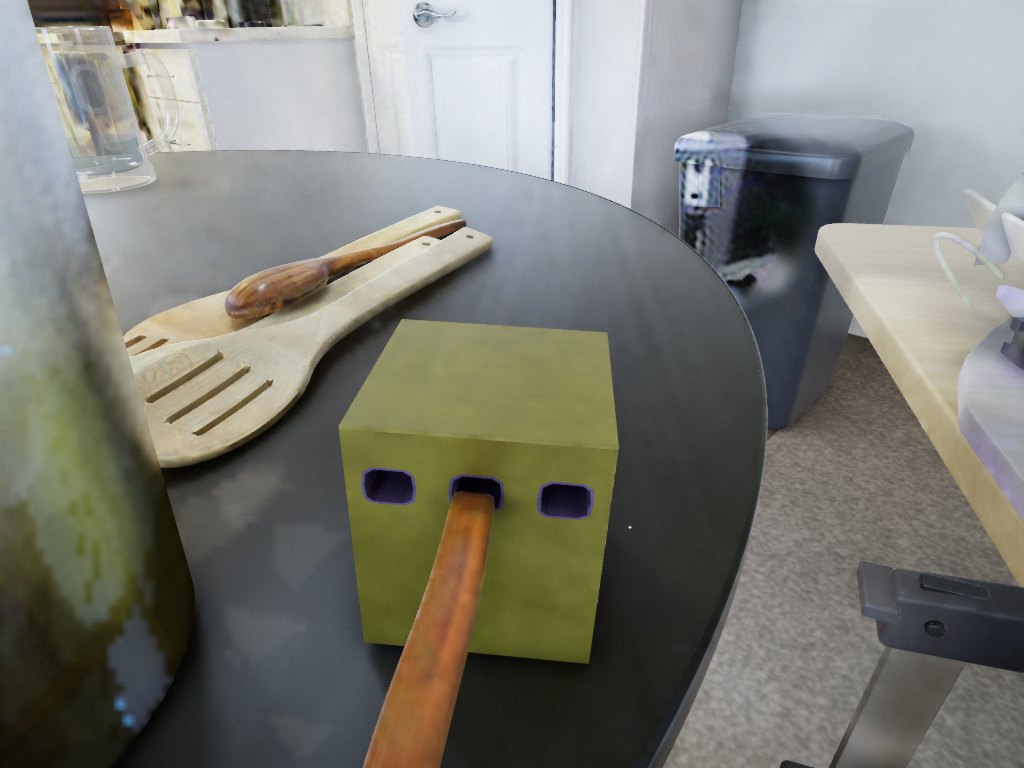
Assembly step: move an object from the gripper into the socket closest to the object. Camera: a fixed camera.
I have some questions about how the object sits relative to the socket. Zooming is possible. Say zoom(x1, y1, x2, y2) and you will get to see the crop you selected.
zoom(340, 470, 580, 710)
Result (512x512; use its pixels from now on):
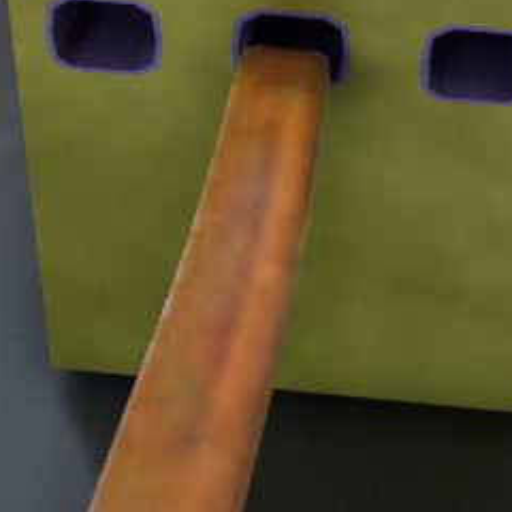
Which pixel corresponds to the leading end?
(285, 70)
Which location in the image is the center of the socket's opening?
(290, 50)
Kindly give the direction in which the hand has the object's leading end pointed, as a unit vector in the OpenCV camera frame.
[0.08, -0.37, 0.93]
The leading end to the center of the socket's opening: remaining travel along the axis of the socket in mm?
1 mm
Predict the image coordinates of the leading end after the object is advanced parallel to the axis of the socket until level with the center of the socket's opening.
(286, 66)
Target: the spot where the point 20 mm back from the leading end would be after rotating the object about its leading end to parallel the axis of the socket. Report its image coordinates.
(254, 213)
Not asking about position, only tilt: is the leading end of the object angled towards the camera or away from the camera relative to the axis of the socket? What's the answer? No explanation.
away
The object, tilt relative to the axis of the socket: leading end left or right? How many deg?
1.2° right
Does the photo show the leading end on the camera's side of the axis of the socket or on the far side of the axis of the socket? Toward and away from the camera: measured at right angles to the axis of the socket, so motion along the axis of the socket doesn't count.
far side
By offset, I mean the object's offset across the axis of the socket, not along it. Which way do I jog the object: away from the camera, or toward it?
toward
